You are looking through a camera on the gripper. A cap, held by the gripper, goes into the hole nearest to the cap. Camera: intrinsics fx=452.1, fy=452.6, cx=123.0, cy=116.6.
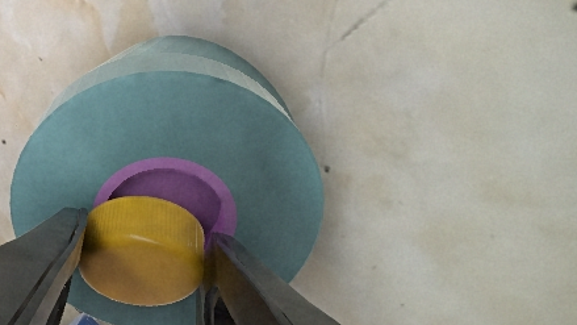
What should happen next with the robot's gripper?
Tilt the cap's tail end 4° right and 16° to the near side, pivoting on its leading end. Move the cap 5.3 mm right and 0.5 mm to the near side. Then slide it straight in.
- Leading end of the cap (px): x=142, y=235
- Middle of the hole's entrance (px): x=163, y=220
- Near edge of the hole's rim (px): x=163, y=168
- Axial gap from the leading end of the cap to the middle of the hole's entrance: 5.2 mm
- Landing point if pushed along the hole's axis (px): x=143, y=222
